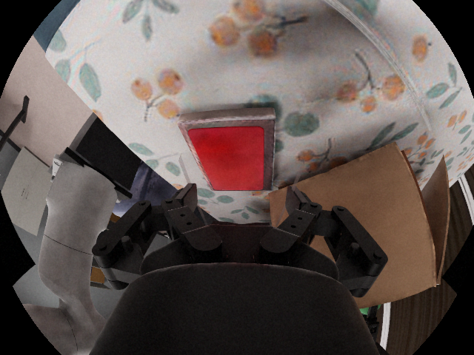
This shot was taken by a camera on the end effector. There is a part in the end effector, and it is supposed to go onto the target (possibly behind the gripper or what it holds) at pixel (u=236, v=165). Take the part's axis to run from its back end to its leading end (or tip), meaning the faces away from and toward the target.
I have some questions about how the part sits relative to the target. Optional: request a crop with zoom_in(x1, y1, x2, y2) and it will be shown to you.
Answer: zoom_in(120, 50, 310, 240)
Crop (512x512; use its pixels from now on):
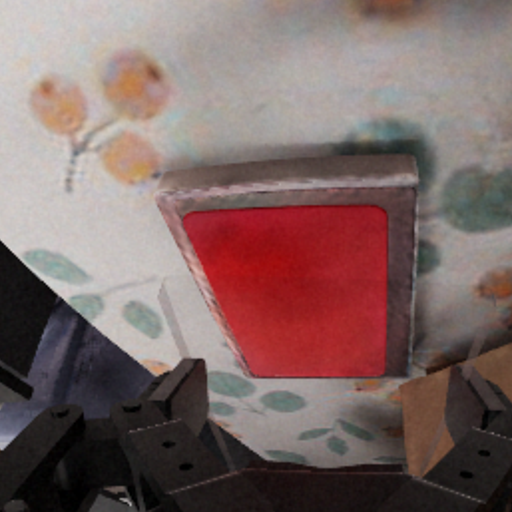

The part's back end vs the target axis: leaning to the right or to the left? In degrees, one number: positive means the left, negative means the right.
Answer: -1

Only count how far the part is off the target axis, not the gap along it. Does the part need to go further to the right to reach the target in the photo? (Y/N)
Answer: N

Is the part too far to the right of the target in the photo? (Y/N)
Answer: Y

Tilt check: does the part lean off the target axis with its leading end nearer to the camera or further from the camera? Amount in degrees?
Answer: further, 5 deg

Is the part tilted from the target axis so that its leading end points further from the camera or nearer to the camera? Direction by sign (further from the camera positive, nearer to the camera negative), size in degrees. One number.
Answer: 5

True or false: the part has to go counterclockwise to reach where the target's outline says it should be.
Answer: True.
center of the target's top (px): (313, 310)
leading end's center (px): (329, 409)
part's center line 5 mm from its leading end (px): (329, 422)
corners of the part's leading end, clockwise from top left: (161, 275), (508, 285), (416, 474), (236, 469)
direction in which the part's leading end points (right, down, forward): [0.04, -0.80, 0.60]
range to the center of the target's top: 18.1 cm
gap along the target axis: 41.4 mm
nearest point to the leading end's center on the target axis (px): (307, 408)
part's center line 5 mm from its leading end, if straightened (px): (329, 422)
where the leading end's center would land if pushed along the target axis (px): (333, 310)
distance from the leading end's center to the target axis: 7.7 mm
